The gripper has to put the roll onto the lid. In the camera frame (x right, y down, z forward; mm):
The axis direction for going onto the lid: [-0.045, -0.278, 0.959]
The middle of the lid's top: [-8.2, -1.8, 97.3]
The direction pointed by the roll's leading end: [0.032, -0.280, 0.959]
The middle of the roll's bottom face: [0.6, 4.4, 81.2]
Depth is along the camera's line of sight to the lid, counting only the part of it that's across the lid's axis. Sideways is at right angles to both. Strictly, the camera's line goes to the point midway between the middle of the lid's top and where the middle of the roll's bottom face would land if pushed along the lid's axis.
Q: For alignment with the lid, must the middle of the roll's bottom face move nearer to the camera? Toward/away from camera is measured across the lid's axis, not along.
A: Yes
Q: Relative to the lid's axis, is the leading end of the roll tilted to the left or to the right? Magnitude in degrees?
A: 4.5 deg right
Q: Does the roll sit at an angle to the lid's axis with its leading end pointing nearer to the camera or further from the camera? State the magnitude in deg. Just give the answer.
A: 0.1 deg nearer
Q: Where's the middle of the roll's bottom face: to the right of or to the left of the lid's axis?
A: Right
